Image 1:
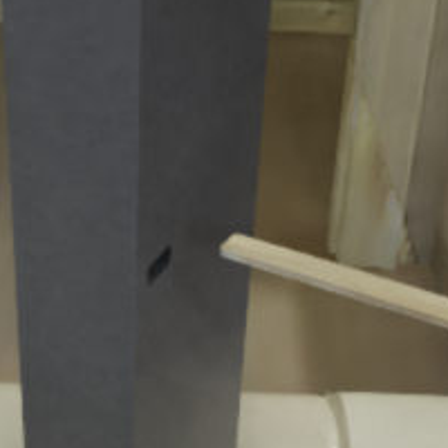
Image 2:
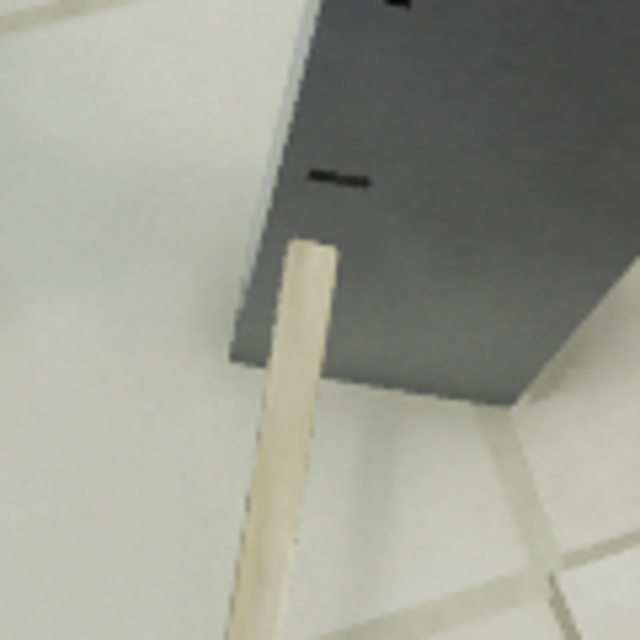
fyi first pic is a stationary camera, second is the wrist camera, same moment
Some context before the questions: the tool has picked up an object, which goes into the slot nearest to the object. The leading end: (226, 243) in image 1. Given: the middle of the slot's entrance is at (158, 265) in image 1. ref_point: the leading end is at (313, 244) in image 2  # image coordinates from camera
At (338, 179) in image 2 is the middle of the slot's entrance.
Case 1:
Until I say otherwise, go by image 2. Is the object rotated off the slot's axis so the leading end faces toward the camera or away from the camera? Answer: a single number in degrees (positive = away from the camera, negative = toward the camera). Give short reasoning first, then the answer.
If it were straight, the object would be seen about 71° from end-on
It's seen about 71° from end-on
Its tail end leans 71 - 71 = 0°
=> 0

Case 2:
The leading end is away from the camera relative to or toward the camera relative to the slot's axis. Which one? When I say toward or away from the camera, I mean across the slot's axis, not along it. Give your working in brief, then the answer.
Image 2: leading end at (313, 244), slot at (338, 179)
Image 1: leading end at (226, 243), slot at (158, 265)
Let g be the gap along the axis, d the offset away from image 2's camera, and s the offset to the right in image 2
s ≈ -1.6 mm
In image 2 it looks 6.9 mm out along the axis: 0.93 g + 0.36 d = 6.9
In image 1 it looks -5.5 mm across the axis (down is positive): 0.73 d - 0.68 s = -5.5
Solving: g = 10.9 mm, d = -9.0 mm
=> Toward

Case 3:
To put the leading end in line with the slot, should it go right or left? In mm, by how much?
Right, 1.6 mm
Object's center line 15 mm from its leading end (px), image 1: (336, 281)
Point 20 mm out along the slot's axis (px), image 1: (292, 311)
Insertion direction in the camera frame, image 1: [-0.88, -0.24, 0.41]
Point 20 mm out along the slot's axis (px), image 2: (312, 357)
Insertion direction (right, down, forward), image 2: [0.14, -0.89, 0.44]
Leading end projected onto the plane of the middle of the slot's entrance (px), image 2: (328, 145)
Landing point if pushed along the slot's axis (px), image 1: (153, 220)

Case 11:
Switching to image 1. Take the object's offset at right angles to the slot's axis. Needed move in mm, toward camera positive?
-7.1 mm

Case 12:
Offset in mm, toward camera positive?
7.1 mm
